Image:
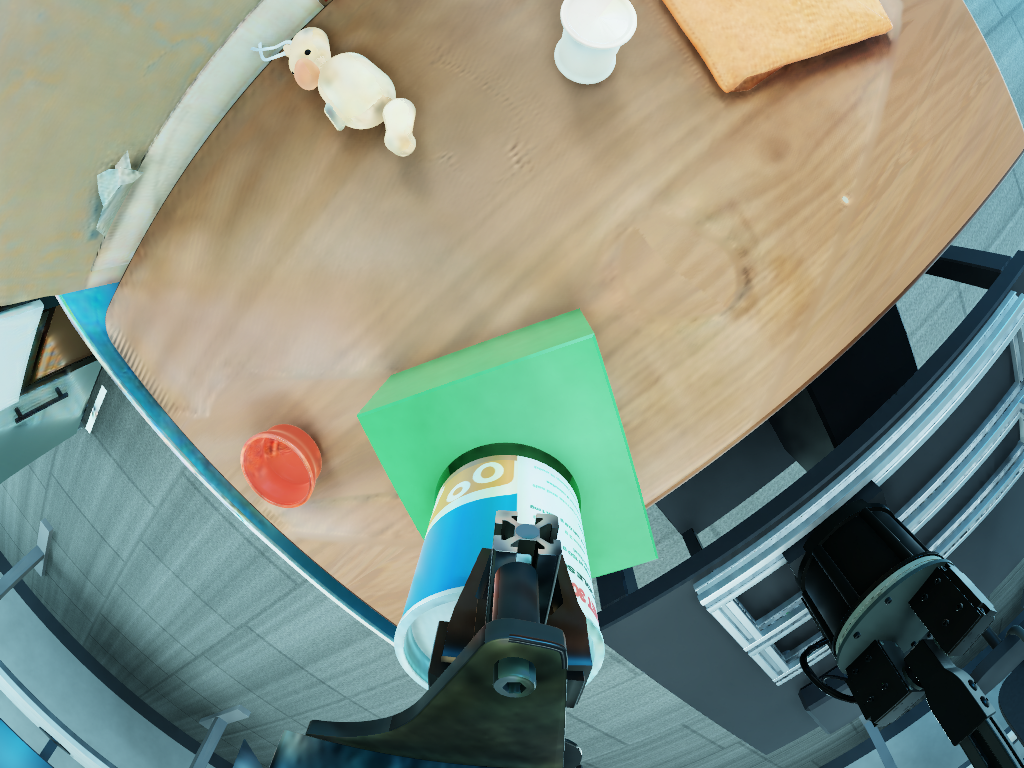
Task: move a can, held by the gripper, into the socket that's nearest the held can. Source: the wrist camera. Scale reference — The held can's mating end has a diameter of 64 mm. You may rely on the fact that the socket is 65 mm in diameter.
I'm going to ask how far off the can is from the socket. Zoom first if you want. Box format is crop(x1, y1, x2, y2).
crop(400, 350, 670, 620)
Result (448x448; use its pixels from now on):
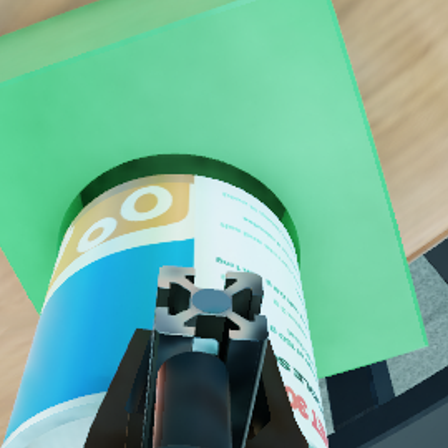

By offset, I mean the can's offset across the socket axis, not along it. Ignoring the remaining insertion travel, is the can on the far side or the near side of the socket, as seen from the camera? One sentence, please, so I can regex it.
It is on the far side.

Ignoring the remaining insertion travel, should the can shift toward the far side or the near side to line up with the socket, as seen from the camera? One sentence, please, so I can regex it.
It should shift toward the near side.

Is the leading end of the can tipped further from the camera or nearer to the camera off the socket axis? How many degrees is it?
0°

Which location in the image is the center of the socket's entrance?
(177, 262)

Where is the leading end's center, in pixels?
(177, 277)

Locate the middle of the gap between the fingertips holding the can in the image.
(178, 372)

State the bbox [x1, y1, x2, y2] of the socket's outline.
[57, 153, 300, 352]

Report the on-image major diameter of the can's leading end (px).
239 px

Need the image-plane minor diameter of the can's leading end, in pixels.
191 px

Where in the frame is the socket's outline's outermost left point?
(56, 250)

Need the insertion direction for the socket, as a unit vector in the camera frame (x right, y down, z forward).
[0.04, -0.33, 0.94]

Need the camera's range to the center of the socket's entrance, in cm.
20.5 cm

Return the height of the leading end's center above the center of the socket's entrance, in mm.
1.5 mm

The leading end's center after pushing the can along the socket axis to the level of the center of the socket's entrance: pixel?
(177, 274)
